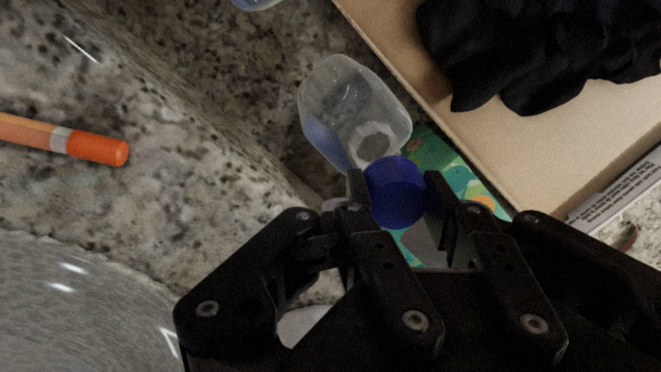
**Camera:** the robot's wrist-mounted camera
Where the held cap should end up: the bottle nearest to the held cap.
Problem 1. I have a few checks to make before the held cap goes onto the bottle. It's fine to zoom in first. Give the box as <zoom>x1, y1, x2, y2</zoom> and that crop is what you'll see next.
<zoom>330, 100, 470, 240</zoom>
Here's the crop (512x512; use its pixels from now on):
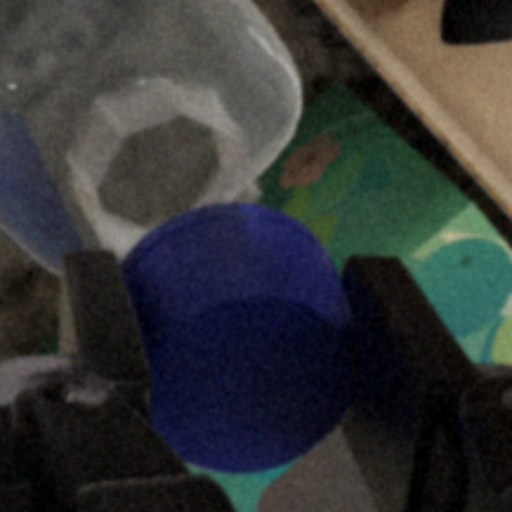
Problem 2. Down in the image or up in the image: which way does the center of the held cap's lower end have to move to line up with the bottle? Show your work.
Leading end at (220, 306), bottle at (174, 192)
Gap along the axis ≈ 17.7 mm
Pushed straight on, it lands at (187, 258)
Its miss has a component of 66.9 px down in the image
Scale that way ≈ 6.42 px/mm
Offset = 66.9 / 6.42 = 10.4 mm
So: up
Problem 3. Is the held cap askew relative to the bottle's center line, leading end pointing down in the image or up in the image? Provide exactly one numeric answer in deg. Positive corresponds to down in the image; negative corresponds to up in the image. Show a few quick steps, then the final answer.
Leading end at (220, 306)
20 mm back along its center line: (248, 381)
If it were straight, that would be at (266, 373)
The difference has a component of 7.8 px down in the image
At about 7.34 px/mm, that's 7.8 / 7.34 = 1.1 mm
Its back end leans asin(1.1 / 20) = 3° that way, so its leading end points up in the image
So: -3
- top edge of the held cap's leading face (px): (230, 198)
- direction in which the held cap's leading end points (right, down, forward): [-0.02, -0.46, 0.89]
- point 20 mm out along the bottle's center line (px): (211, 242)
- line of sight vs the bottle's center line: 24°
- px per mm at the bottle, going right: 6.8
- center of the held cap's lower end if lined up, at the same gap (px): (207, 236)
